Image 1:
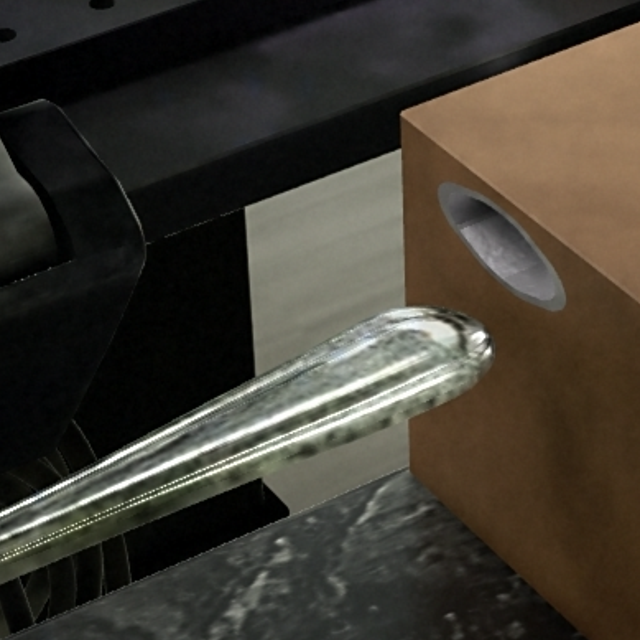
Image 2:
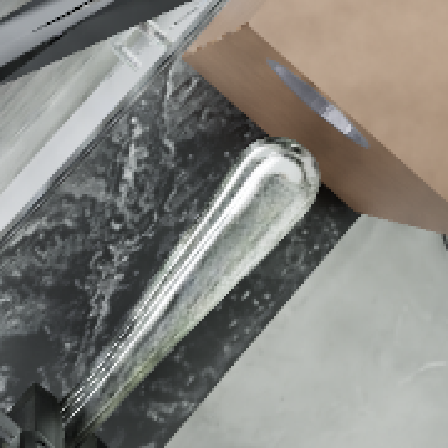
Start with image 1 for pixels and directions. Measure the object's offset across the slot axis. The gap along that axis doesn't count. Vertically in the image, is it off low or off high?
Low
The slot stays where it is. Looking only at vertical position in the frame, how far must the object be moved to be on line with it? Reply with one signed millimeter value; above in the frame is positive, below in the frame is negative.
+10 mm
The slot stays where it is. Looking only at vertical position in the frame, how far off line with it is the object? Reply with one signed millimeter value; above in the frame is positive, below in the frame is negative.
-10 mm
